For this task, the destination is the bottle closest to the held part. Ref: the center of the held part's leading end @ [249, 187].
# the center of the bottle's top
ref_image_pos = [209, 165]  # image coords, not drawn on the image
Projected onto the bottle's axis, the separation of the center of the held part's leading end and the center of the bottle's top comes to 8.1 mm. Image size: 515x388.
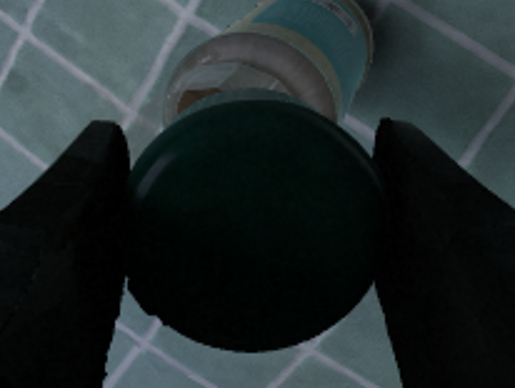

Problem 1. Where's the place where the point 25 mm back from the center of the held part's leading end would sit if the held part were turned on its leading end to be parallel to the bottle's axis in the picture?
[199, 261]

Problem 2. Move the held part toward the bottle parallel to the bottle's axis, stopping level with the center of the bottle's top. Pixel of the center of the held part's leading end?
[262, 169]

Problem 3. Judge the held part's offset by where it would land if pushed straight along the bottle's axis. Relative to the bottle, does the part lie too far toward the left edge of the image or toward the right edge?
It lies too far toward the right edge.

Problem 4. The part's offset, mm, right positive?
9.4 mm

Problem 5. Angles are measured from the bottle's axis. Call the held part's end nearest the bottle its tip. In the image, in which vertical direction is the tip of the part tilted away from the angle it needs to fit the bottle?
Down

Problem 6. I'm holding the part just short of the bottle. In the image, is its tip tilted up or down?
Down

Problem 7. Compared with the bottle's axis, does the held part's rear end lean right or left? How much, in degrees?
Right, 15°

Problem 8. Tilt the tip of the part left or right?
Right
